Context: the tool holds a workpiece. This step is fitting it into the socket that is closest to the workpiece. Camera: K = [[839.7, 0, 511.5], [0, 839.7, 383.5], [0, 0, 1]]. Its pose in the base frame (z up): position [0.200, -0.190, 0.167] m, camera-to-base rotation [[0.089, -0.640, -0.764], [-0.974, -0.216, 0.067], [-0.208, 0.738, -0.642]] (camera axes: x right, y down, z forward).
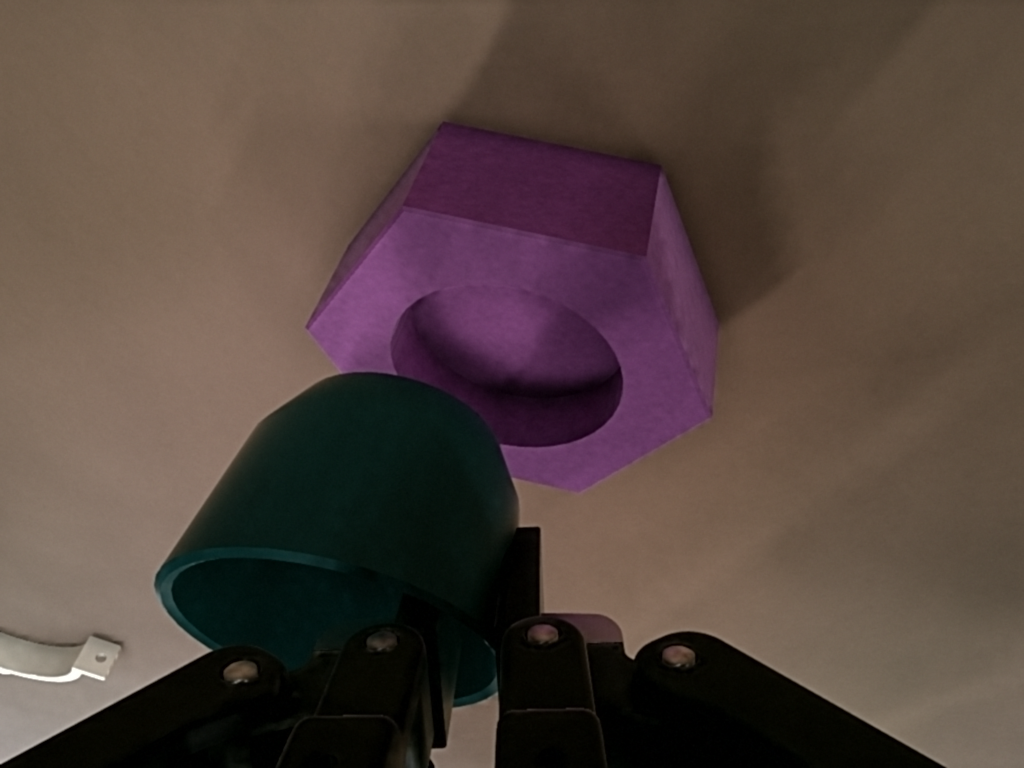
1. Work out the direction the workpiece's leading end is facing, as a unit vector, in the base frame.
[0.03, 0.04, -1.00]
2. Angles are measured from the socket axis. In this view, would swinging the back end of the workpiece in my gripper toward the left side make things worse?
No
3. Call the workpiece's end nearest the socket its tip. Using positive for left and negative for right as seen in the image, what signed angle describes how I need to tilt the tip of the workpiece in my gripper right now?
-2°
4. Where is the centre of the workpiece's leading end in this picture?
(398, 440)
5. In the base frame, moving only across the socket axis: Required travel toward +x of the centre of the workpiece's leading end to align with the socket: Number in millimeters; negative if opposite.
-11
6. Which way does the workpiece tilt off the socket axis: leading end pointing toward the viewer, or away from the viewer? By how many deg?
1° toward
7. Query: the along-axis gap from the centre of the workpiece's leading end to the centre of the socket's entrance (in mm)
34
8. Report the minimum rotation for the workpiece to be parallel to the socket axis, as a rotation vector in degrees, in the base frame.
[-2, 2, 0]
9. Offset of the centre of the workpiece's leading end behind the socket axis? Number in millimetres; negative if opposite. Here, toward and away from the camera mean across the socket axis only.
-8
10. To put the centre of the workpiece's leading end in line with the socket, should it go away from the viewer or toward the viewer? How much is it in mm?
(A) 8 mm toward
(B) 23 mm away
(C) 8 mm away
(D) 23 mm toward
C
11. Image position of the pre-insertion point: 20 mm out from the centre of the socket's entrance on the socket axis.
(486, 437)
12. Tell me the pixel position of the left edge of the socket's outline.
(391, 335)
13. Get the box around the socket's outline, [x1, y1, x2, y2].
[390, 284, 623, 447]
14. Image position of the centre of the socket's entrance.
(504, 373)
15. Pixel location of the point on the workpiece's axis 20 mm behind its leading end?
(372, 522)
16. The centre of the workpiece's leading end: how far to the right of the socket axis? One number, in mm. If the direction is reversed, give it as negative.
-18
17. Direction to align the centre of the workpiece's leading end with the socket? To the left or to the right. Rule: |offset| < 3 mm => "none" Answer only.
Right
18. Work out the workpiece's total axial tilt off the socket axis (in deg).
3
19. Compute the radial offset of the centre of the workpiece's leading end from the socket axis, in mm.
20
